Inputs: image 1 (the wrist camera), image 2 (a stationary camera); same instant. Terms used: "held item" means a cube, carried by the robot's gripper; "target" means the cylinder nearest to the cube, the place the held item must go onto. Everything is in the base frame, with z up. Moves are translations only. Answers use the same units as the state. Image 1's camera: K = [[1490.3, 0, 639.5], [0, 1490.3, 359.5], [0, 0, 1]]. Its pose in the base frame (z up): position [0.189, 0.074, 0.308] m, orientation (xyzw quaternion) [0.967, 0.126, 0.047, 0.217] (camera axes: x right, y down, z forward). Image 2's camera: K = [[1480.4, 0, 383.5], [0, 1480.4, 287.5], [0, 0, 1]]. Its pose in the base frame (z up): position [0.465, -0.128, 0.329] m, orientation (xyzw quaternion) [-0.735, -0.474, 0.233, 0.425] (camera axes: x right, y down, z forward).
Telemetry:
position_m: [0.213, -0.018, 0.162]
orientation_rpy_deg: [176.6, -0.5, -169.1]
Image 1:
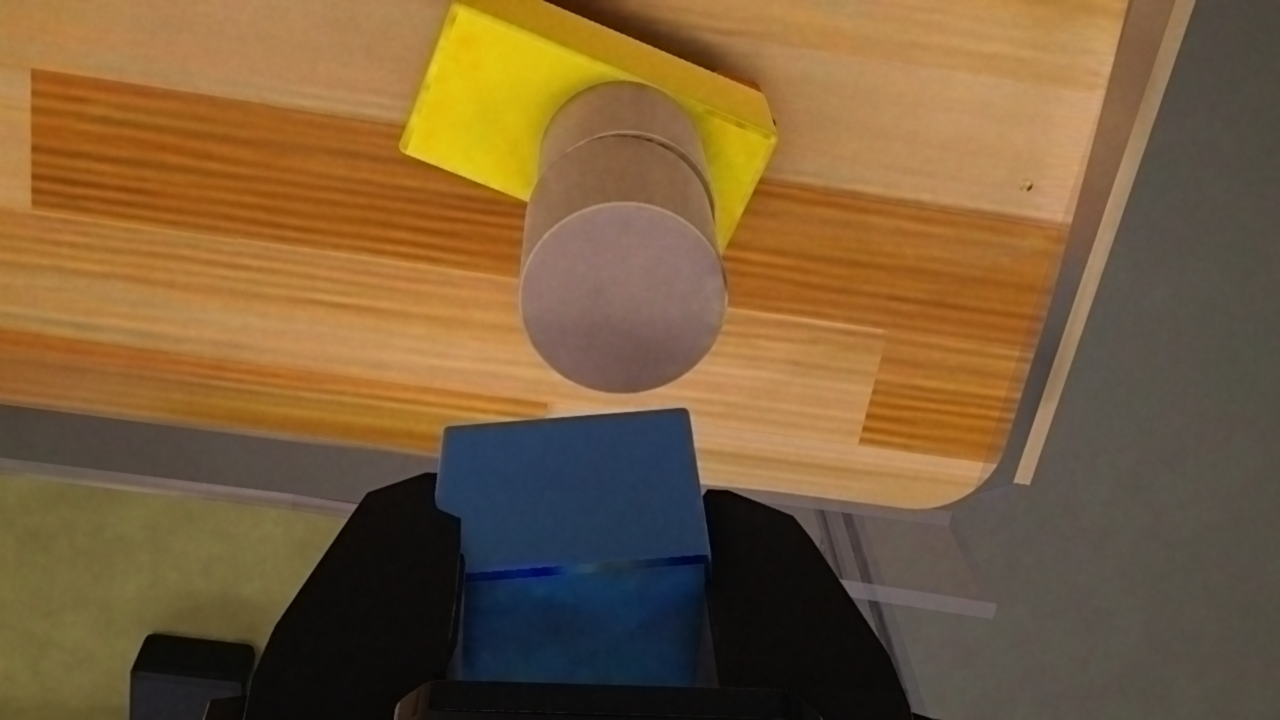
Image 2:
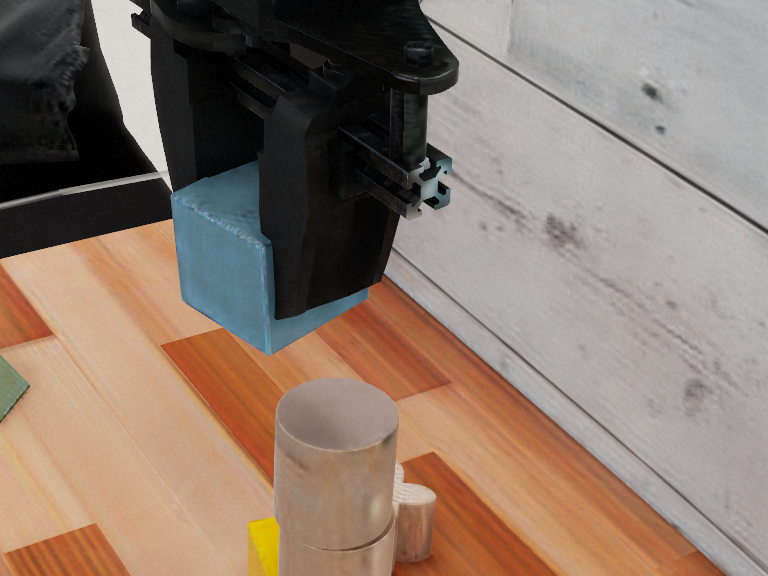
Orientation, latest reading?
[176.6, -0.5, -169.1]
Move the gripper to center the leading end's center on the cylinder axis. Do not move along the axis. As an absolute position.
[0.216, -0.003, 0.162]
